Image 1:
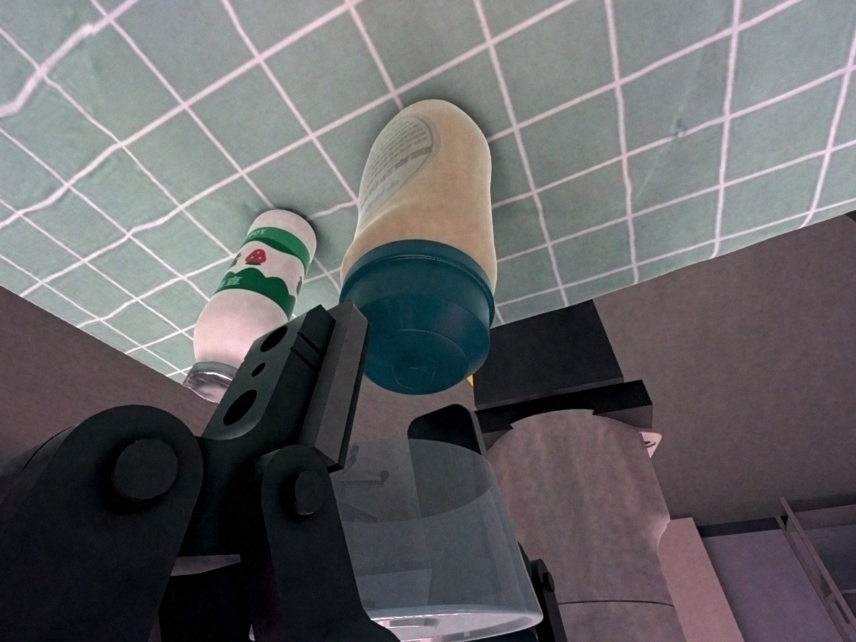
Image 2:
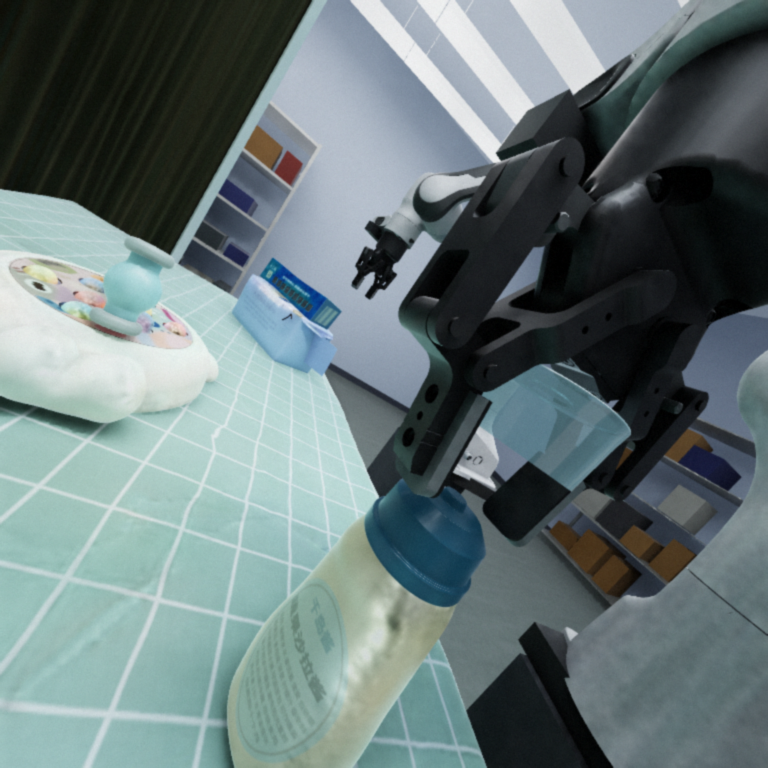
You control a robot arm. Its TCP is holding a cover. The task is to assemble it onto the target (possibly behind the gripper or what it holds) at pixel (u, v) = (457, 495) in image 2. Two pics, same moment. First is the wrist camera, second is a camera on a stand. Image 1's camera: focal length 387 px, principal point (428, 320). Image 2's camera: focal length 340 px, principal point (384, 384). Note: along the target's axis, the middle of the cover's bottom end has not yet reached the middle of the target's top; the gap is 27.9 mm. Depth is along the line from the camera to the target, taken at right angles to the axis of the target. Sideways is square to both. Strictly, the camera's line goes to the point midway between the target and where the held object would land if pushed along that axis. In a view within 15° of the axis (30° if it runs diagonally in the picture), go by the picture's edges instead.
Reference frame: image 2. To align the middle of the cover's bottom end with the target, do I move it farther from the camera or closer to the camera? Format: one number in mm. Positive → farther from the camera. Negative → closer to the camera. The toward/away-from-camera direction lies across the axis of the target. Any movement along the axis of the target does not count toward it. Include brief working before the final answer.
Image 2: leading end at (509, 447), target at (457, 495)
Image 1: leading end at (389, 488), target at (414, 379)
Let g be the gap along the axis, d the offset away from image 2's camera, and s the offset to the right in image 2
s ≈ 3.8 mm
In image 2 it looks 25.9 mm out along the axis: 0.96 g + 0.27 d = 25.9
In image 1 it looks -4.4 mm across the axis (right is positive): 0.96 d - 0.29 s = -4.4
Solving: g = 27.9 mm, d = -3.4 mm
So: 3.4
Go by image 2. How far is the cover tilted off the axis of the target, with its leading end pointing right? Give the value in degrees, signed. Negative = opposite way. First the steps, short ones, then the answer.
Leading end at (509, 447)
20 mm back along its center line: (542, 404)
If it were straight, that would be at (544, 405)
The difference has a component of 2.3 px left
At about 2.96 px/mm, that's 2.3 / 2.96 = 0.8 mm
Its back end leans asin(0.8 / 20) = 2° that way, so its leading end points right
So: 2
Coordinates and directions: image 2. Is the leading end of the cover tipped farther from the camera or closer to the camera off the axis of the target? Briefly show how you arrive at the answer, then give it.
If it were straight, the cover would be seen about 85° from end-on
It's seen about 90° from end-on
Its back end leans 90 - 85 = 5° farther from the camera, so its leading end points closer to the camera
So: Closer
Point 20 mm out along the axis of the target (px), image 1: (410, 450)
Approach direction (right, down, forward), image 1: [0.01, -0.73, 0.68]
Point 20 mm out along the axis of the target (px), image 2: (488, 456)
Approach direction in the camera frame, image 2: [-0.58, 0.80, 0.16]
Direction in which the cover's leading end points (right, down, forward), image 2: [-0.58, 0.81, 0.06]
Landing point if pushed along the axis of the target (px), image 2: (463, 504)
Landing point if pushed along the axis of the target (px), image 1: (397, 384)
